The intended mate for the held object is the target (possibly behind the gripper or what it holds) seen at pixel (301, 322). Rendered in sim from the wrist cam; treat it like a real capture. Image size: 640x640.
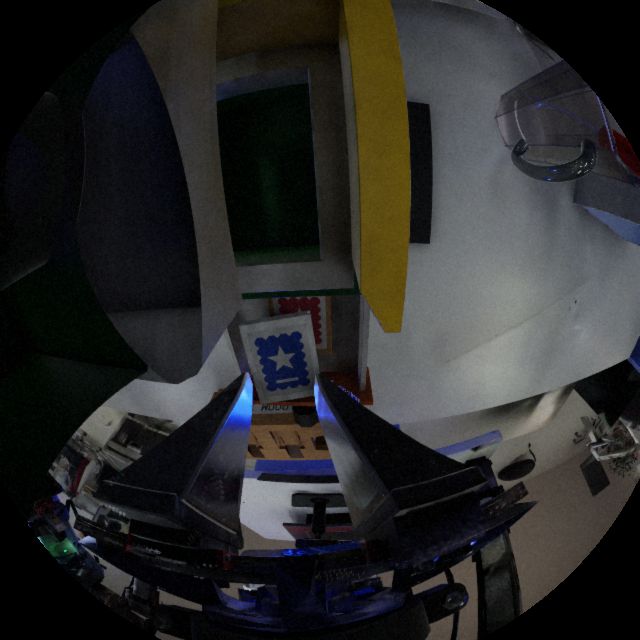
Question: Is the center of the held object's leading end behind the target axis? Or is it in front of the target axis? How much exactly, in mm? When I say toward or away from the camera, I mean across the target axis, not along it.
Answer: Behind, 10 mm

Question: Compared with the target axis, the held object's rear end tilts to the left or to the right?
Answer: Right

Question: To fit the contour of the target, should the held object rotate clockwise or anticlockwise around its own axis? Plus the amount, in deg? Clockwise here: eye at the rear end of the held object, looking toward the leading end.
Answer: Clockwise, 6°

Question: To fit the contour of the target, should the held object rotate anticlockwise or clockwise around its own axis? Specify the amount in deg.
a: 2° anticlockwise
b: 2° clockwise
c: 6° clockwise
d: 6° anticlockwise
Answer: c

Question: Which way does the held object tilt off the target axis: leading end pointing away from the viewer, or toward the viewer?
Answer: Away

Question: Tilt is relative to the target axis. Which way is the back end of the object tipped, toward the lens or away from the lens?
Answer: Toward the lens

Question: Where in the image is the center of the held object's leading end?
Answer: (283, 357)

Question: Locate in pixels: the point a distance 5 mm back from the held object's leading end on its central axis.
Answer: (283, 362)

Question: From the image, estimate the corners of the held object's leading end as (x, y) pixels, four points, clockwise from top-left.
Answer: (240, 321), (309, 310), (321, 387), (261, 397)

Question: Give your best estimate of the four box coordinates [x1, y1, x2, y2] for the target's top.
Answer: [266, 283, 332, 354]

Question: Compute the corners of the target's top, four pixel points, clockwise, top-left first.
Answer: (266, 284), (332, 283), (332, 354), (276, 353)

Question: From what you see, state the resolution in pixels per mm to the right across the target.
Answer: 2.0

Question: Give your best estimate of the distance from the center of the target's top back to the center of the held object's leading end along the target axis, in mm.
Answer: 18 mm

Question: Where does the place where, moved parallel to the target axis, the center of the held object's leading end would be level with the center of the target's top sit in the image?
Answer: (289, 336)
